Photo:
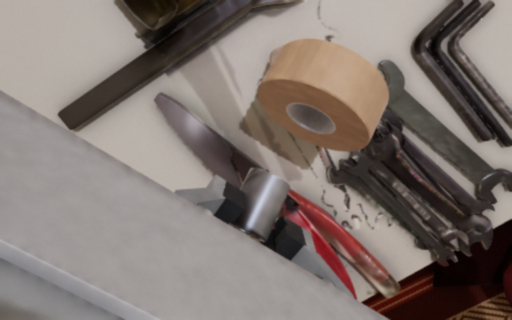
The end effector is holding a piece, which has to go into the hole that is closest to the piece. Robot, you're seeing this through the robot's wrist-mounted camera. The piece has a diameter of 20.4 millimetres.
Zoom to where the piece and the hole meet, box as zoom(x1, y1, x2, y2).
zoom(180, 20, 420, 260)
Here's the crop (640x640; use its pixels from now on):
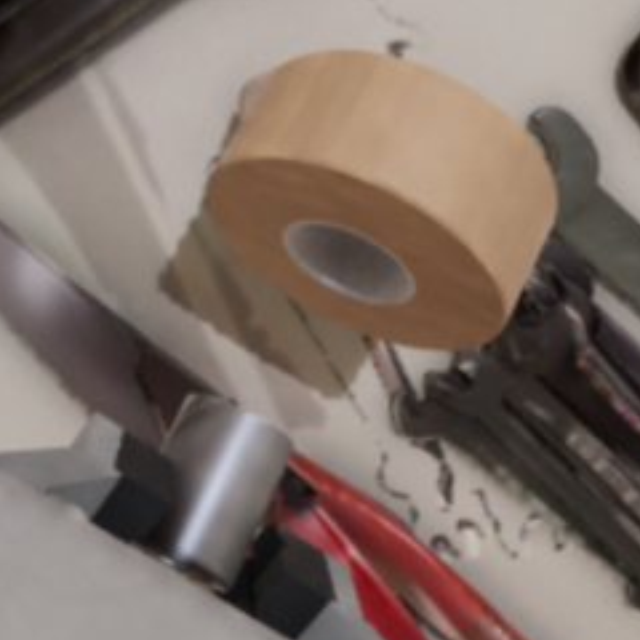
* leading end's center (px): (240, 420)
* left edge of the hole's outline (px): (287, 233)
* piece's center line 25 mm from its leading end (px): (177, 556)
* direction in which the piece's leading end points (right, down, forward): [0.43, -0.87, 0.25]
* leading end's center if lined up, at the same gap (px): (258, 430)
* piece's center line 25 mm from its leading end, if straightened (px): (169, 552)
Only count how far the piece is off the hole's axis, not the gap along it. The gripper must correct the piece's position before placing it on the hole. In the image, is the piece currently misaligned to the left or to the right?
To the left
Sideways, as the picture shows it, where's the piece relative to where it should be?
Too far left
